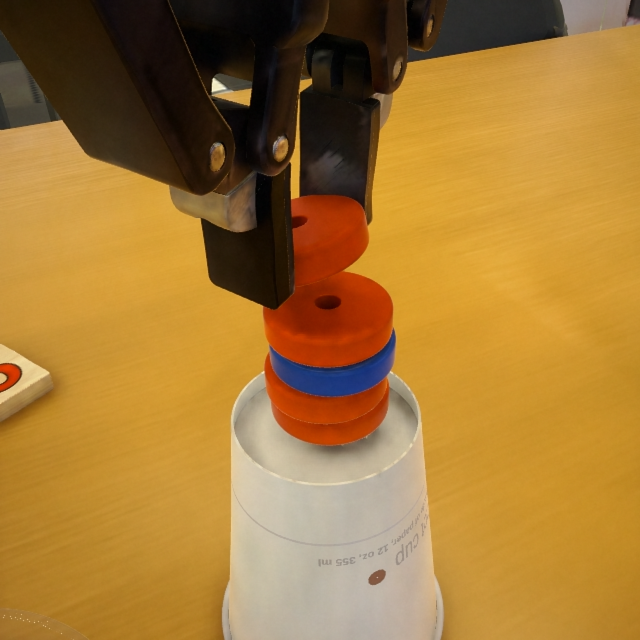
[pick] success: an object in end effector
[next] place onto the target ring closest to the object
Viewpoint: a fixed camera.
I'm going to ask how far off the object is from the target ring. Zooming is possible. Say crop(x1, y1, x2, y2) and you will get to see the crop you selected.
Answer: crop(140, 140, 460, 460)
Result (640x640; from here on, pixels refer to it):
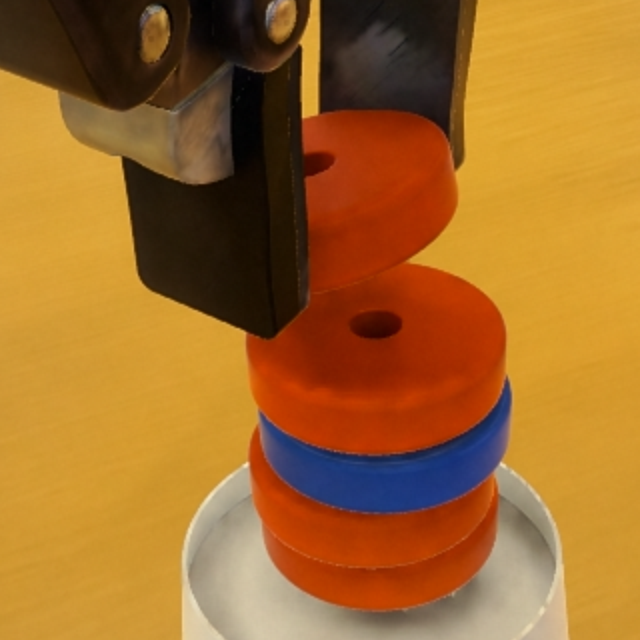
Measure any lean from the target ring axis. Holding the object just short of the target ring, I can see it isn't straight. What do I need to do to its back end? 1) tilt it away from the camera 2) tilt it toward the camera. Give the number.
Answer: 2
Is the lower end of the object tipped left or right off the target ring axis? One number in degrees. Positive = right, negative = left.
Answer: 11.6
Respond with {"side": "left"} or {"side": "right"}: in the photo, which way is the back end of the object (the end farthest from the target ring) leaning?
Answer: {"side": "left"}
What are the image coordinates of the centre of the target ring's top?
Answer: (375, 322)
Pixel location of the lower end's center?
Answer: (325, 230)
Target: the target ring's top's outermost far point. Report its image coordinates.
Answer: (370, 256)
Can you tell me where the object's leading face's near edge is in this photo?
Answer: (324, 297)
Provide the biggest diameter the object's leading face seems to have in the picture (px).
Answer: 275 px
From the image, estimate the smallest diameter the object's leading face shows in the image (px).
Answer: 119 px
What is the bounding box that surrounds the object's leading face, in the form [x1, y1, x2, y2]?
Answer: [193, 167, 461, 303]
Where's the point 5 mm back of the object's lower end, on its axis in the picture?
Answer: (316, 197)
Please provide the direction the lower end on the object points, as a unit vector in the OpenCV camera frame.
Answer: [0.23, 0.82, 0.52]
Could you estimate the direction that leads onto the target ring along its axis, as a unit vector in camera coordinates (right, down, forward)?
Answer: [0.03, 0.82, 0.58]
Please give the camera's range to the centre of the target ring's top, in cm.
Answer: 18.4 cm
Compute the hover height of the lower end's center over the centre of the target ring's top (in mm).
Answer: 15 mm
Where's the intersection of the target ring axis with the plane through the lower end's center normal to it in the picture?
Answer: (372, 228)
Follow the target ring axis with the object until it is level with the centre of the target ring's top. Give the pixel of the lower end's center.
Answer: (330, 324)
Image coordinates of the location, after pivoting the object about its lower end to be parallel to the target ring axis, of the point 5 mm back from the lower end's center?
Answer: (324, 197)
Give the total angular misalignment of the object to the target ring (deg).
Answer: 12.1 degrees
